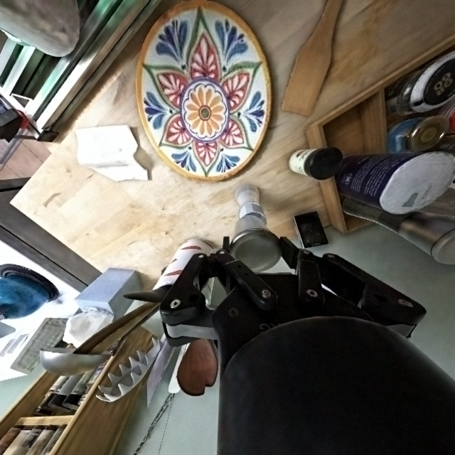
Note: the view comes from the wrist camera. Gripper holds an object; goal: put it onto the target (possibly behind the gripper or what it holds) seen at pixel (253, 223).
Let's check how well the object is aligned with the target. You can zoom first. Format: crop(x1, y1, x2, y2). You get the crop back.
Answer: crop(190, 180, 290, 280)
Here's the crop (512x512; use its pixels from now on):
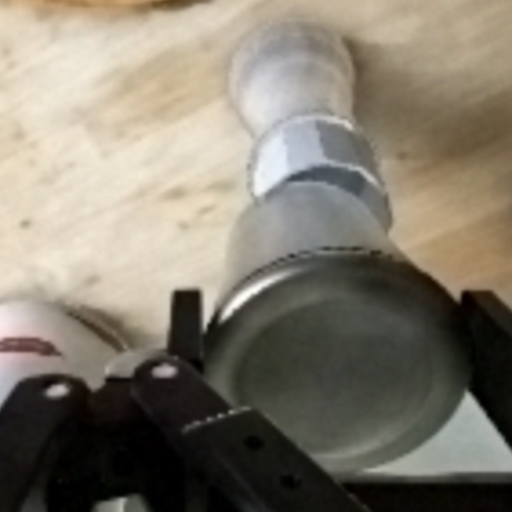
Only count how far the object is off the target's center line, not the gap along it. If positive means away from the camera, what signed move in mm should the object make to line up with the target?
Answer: -5.7 mm
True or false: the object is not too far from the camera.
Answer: False
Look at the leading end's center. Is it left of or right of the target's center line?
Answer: Left
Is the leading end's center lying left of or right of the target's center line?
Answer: Left
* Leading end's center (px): x=301, y=250
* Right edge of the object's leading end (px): x=378, y=234
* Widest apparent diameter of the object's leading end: 154 px
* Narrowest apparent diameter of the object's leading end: 132 px
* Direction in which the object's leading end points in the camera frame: [0.02, -0.48, 0.88]
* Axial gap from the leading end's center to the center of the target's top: 4.4 mm
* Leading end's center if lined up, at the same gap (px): x=326, y=229
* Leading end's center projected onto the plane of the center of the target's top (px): x=300, y=244
